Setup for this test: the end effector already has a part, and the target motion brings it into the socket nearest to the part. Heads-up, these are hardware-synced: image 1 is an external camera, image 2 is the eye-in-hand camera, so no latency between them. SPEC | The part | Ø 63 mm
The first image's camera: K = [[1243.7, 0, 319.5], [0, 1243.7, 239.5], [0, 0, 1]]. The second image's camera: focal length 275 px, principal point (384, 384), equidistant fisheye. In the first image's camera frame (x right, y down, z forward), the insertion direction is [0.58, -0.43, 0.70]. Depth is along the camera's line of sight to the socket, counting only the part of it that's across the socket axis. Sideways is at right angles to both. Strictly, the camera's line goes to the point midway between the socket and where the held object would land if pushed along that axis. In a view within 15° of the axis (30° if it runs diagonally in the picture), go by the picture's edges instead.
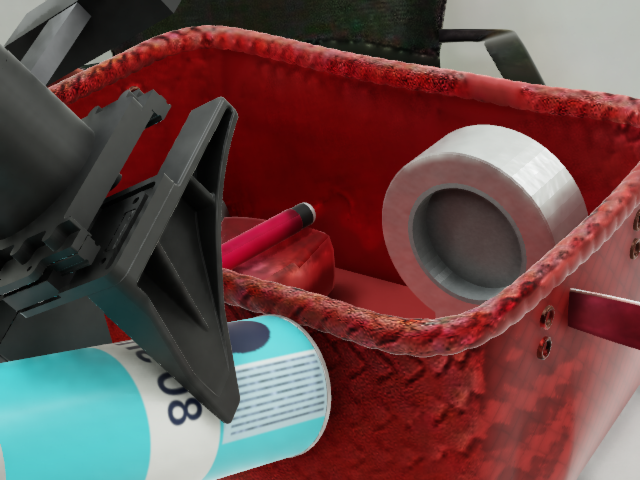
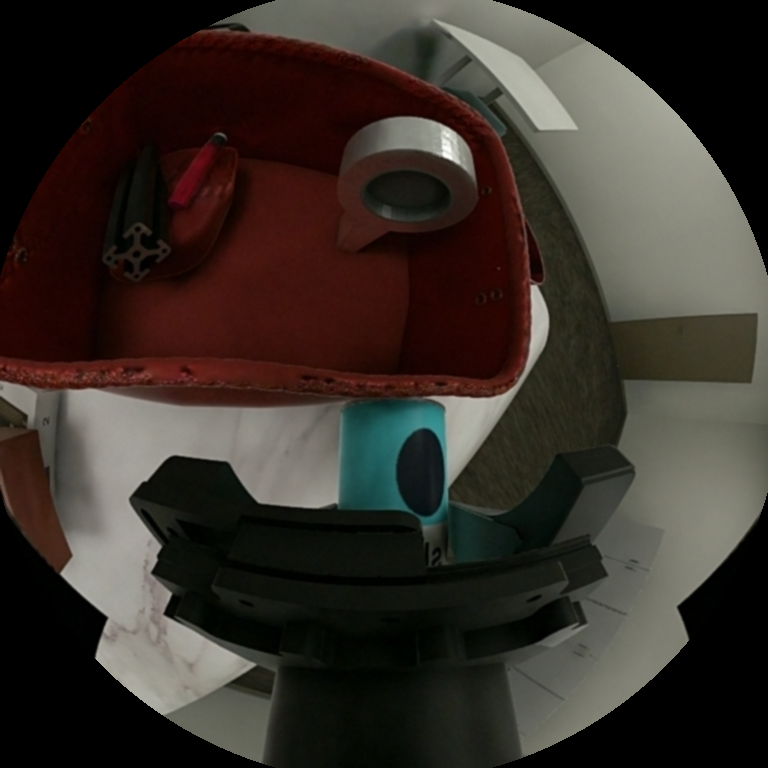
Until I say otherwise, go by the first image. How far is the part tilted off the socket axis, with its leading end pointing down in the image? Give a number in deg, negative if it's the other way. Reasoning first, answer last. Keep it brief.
Leading end at (277, 385)
50 mm back along its center line: (192, 406)
If it were straight, that would be at (204, 448)
The difference has a component of 39.2 px up in the image
At about 2.45 px/mm, that's 39.2 / 2.45 = 16.0 mm
Its tail end leans asin(16.0 / 50) = 19° that way, so its leading end points down in the image
Answer: 19
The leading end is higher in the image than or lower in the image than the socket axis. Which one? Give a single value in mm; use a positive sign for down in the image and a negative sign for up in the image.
-8.1
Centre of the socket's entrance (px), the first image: (465, 245)
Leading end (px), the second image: (393, 411)
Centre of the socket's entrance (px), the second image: (407, 198)
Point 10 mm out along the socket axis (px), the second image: (406, 208)
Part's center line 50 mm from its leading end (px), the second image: (393, 495)
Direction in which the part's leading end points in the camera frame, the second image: [0.01, -0.94, 0.35]
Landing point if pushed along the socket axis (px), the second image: (402, 192)
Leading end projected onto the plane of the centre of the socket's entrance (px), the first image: (454, 234)
